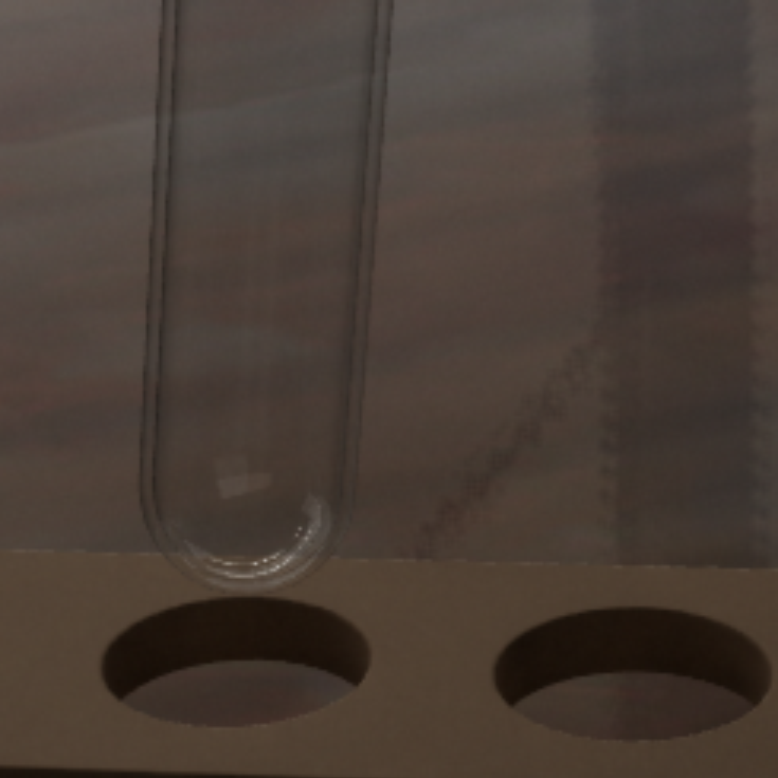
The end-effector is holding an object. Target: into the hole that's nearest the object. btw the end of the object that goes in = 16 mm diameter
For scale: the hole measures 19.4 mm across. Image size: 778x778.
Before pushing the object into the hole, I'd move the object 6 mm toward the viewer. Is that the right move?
Not yet. Swing the object's tail end 6° to the left, pivoting on its lower end. Then make that move, and slide it straight in.
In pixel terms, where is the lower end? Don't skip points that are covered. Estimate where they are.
(241, 584)
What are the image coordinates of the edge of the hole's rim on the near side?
(240, 725)
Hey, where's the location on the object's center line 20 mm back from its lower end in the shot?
(256, 335)
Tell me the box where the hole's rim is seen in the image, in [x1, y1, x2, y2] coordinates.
[103, 597, 370, 725]
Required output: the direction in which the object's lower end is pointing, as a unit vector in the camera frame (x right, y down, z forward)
[-0.04, 0.90, 0.44]
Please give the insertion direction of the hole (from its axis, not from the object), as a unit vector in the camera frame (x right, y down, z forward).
[0.07, 0.89, 0.45]
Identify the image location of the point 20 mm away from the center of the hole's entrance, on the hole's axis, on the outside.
(221, 411)
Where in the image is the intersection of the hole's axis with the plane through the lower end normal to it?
(234, 625)
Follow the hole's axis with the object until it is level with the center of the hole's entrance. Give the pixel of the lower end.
(243, 618)
